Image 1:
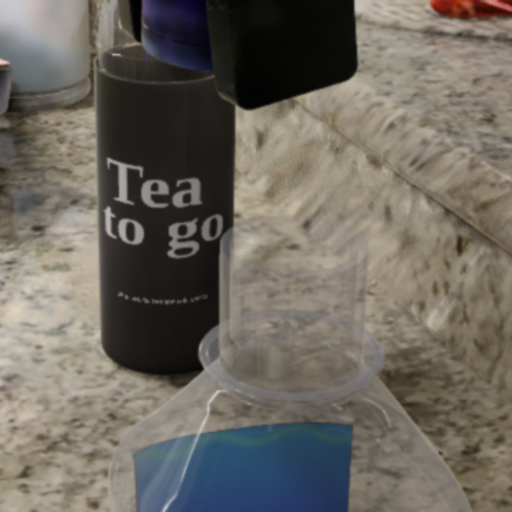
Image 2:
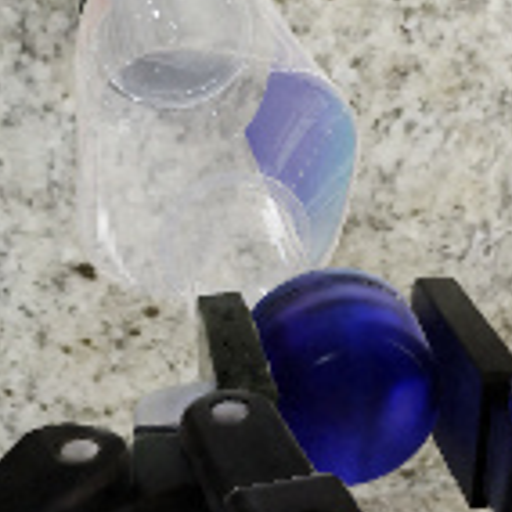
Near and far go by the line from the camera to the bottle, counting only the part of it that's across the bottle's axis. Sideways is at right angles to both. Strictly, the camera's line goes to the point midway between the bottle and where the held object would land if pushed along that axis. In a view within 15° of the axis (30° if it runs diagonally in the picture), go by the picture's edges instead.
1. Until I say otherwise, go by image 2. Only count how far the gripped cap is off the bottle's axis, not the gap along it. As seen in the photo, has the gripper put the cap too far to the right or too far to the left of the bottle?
It has put it too far to the right.

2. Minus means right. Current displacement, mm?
-9.5 mm

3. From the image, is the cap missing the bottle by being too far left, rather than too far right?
No

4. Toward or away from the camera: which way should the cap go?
Away from the camera
